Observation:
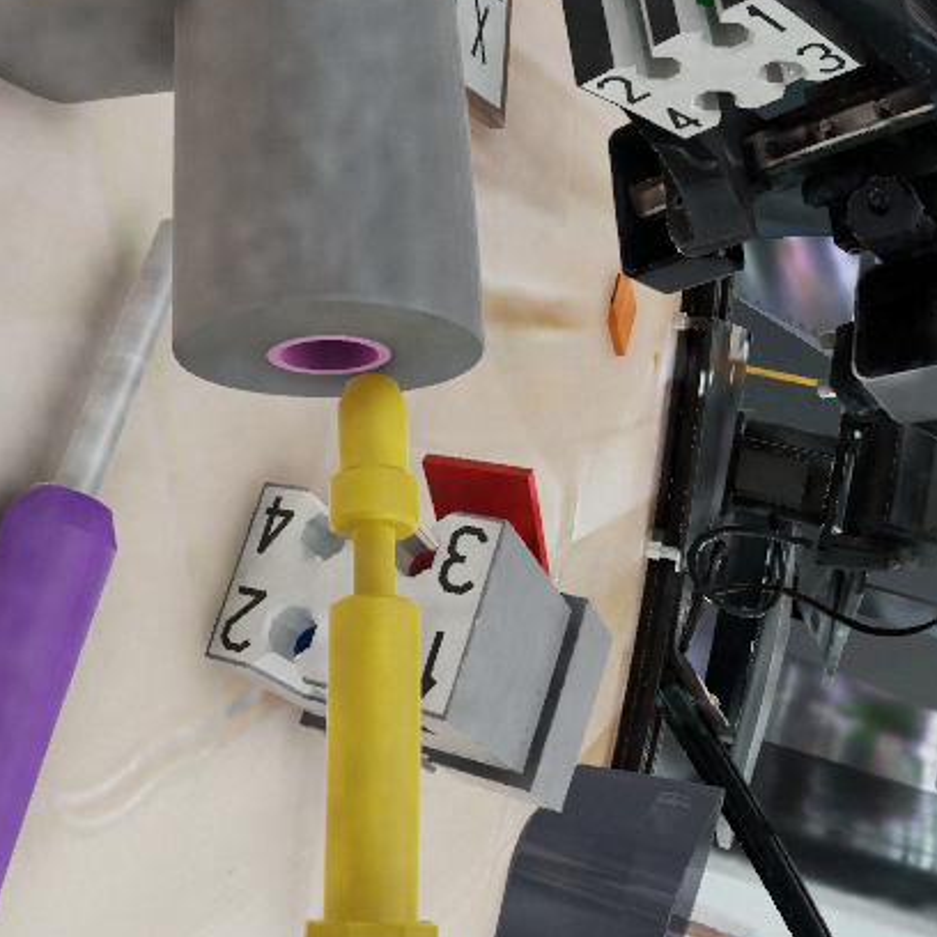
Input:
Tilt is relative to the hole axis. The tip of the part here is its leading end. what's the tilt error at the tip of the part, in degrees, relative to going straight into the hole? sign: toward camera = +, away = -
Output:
-9°

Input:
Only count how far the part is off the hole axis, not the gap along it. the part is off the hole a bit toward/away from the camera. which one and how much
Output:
away, 3 mm

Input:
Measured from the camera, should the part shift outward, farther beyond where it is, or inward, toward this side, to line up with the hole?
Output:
Inward

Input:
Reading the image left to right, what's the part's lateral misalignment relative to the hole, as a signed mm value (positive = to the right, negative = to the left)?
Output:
+5 mm
